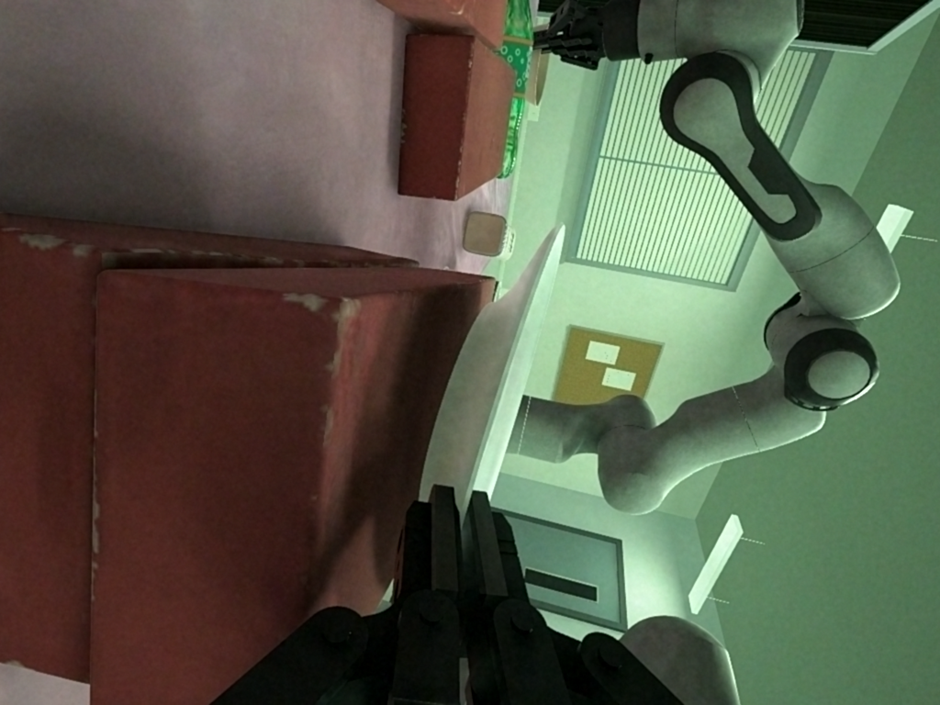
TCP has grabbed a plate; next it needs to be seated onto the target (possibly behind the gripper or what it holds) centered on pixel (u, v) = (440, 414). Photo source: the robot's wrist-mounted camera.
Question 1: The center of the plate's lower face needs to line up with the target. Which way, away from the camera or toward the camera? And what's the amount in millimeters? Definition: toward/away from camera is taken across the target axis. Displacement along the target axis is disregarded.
Unclear from this view: probably between 9.0 mm toward and 3.0 mm away. A closer look or another angle would help.
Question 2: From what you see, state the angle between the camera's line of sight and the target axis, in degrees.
80°
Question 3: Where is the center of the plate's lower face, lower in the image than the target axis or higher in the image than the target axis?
Higher
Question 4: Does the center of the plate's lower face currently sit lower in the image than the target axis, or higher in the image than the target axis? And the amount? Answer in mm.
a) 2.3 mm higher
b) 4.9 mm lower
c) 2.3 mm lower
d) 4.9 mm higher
d
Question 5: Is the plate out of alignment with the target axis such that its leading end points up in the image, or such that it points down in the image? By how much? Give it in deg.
Up, 5°
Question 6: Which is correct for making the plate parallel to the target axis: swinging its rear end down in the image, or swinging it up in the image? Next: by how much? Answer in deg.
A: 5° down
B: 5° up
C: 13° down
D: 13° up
B
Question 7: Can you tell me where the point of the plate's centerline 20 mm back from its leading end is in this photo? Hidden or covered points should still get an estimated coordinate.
(503, 421)
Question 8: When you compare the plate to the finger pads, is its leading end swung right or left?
Left
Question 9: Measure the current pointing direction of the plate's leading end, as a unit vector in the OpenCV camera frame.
[-0.95, -0.28, 0.16]
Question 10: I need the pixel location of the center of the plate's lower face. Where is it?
(460, 408)
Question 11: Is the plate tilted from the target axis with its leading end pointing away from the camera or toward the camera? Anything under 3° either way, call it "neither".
neither
